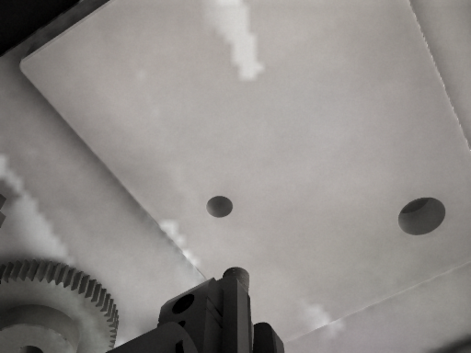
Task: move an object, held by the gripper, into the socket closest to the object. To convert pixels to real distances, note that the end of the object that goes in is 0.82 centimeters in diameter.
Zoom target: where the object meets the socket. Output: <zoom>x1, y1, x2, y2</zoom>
<zoom>130, 180, 270, 320</zoom>
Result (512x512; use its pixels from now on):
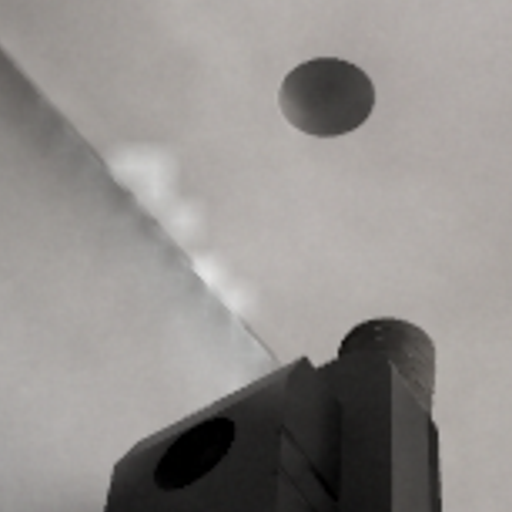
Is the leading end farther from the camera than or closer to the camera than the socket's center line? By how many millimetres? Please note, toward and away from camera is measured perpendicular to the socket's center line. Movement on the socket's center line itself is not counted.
farther, 5.2 mm
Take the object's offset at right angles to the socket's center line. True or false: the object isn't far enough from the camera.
False
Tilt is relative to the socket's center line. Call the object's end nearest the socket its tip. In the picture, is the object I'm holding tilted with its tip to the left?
No
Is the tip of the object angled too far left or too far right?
Too far right
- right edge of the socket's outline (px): (373, 95)
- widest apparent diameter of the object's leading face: 98 px
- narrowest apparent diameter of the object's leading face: 76 px
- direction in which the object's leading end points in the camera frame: [0.08, -0.50, 0.86]
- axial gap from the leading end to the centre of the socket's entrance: 29.7 mm
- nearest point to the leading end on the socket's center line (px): (335, 311)
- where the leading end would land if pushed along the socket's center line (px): (371, 139)
